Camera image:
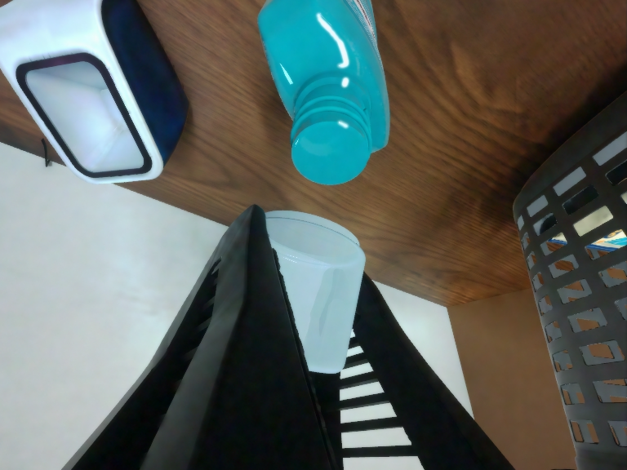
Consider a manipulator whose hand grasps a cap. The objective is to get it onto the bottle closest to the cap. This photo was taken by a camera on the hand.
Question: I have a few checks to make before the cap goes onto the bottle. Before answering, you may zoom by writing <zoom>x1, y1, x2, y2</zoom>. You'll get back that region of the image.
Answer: <zoom>140, 30, 420, 310</zoom>
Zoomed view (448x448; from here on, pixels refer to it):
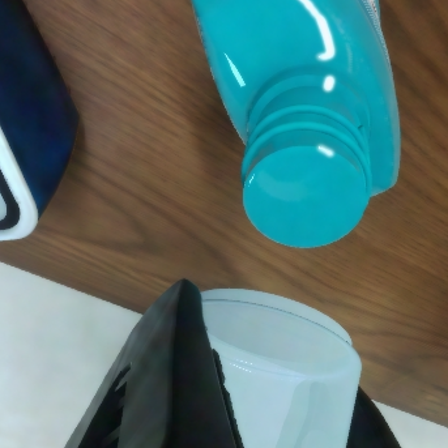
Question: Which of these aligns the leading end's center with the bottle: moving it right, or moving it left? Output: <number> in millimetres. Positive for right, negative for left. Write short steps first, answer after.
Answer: Leading end at [268, 331], bottle at [303, 206]
Gap along the axis ≈ 29.7 mm
Pushed straight on, it lands at [280, 220]
Its miss has a component of 22.0 px left
Scale that way ≈ 4.6 px/mm
Offset = 22.0 / 4.6 = 4.8 mm
=> +4.8
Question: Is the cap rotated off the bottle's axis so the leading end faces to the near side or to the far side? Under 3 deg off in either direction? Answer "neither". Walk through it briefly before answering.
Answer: If it were straight, the cap would be seen about 56° from end-on
It's seen about 69° from end-on
Its tail end leans 69 - 56 = 13° to the far side, so its leading end points to the near side
=> near side
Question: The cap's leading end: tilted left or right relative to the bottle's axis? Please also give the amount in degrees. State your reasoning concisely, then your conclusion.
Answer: Leading end at [268, 331]
10 mm back along its center line: [254, 383]
If it were straight, that would be at [263, 380]
The difference has a component of 9.2 px left
At about 5.9 px/mm, that's 9.2 / 5.9 = 1.6 mm
Its tail end leans asin(1.6 / 10) = 9° that way, so its leading end points right
=> 9 deg right
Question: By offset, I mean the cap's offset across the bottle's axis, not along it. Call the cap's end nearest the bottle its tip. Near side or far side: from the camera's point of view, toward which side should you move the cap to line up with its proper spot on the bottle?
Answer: Near side
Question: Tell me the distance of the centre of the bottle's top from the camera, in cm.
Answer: 9.1 cm
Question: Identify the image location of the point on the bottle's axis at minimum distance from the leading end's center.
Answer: [297, 319]
